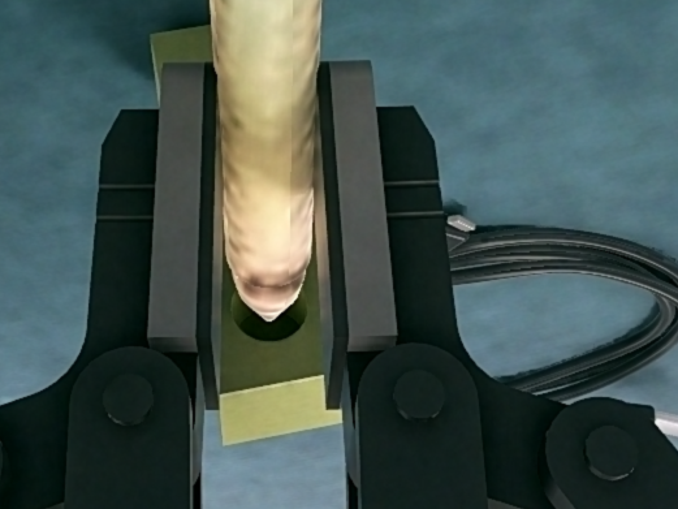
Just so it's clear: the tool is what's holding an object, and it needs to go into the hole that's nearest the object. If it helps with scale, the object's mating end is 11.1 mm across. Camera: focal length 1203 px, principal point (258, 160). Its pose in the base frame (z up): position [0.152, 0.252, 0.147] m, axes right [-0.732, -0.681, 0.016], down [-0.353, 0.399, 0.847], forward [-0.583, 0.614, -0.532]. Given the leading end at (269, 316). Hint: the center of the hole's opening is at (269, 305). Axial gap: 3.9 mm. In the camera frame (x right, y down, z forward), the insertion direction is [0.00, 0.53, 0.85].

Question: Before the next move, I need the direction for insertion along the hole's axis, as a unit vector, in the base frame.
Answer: [-0.68, 0.73, 0.00]

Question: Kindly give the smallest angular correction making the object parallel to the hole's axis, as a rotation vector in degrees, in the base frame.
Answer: [-4, -3, 0]

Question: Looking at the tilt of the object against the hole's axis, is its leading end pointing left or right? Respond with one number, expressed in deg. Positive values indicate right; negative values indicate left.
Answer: 0.5

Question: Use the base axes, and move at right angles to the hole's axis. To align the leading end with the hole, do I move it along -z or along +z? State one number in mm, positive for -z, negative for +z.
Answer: 4

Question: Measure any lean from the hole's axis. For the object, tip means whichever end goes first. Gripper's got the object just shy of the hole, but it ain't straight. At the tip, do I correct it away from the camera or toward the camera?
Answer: Away

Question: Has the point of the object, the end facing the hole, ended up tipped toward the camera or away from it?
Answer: Toward the camera

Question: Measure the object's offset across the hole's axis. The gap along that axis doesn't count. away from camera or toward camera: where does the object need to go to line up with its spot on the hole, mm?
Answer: away from camera, 4 mm
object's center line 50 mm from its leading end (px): (267, 119)
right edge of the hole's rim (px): (308, 306)
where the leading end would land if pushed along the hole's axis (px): (269, 327)
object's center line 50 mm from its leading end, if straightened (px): (270, 147)
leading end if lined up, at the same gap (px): (269, 295)
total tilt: 4.9 deg
